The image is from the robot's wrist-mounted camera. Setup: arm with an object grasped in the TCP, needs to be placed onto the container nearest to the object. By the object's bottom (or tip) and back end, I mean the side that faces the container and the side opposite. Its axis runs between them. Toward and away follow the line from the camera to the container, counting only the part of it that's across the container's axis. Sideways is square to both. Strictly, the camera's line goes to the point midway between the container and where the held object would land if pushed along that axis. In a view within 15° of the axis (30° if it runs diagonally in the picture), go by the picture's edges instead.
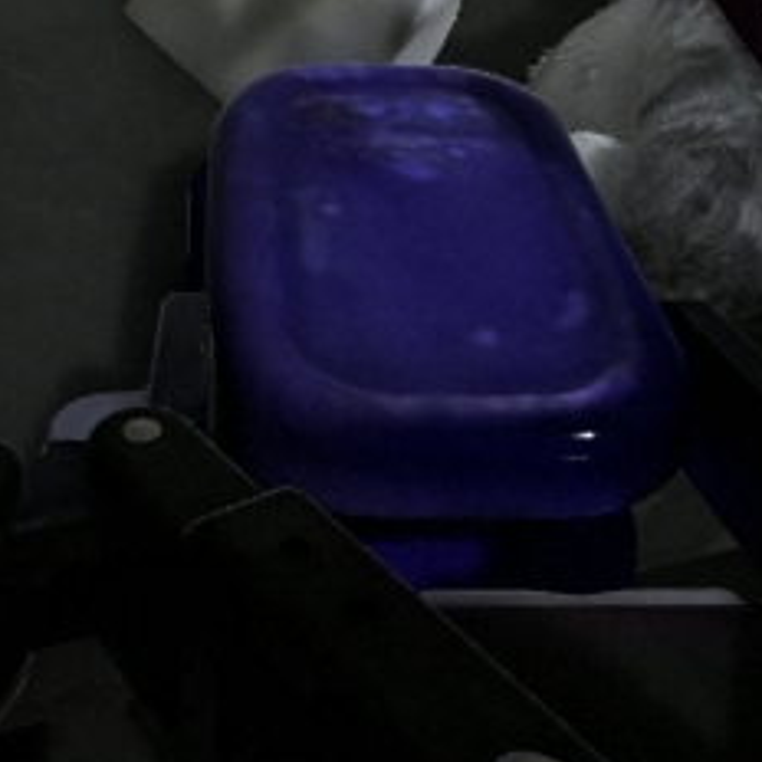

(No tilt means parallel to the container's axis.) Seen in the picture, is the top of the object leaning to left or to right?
left

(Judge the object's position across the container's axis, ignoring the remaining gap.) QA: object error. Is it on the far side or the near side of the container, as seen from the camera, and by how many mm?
Far side, 4.6 mm

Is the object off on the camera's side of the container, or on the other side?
the other side

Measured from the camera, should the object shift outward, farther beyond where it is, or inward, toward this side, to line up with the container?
Inward
